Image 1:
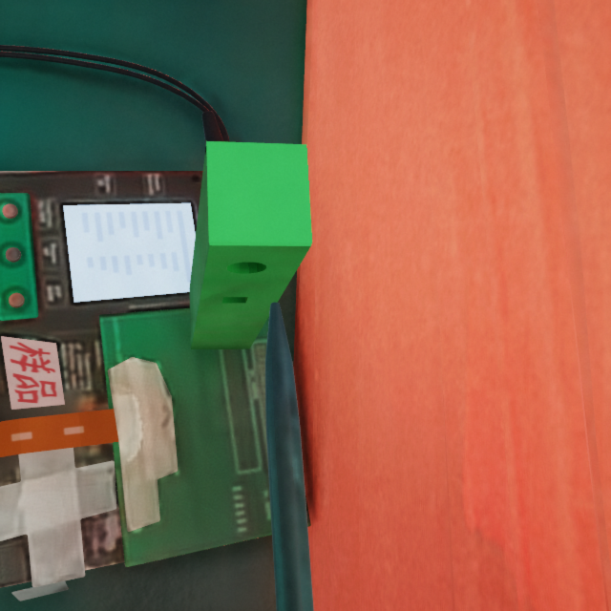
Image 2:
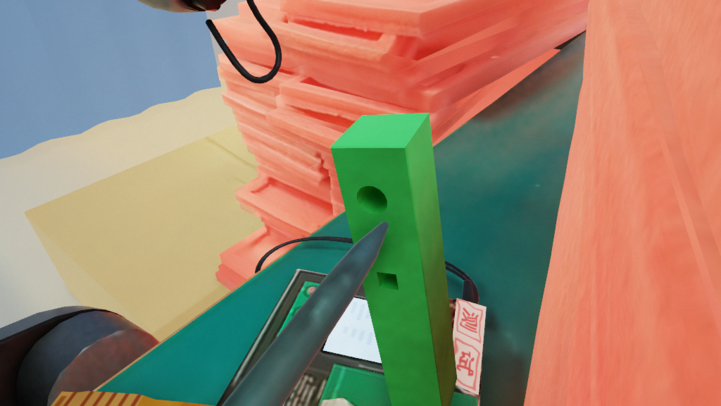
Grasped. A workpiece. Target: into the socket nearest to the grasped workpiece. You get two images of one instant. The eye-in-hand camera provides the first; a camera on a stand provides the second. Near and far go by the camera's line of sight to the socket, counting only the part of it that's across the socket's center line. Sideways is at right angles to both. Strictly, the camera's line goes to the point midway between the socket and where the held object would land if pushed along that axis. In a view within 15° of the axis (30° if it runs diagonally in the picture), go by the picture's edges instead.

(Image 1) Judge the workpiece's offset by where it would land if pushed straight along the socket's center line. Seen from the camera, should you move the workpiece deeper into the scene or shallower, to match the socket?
Shallower
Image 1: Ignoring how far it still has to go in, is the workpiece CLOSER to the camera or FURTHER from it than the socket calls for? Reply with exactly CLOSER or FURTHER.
FURTHER
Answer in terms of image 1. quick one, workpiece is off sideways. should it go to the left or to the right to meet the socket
to the left
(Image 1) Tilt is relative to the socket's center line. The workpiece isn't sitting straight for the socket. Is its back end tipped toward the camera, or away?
Toward
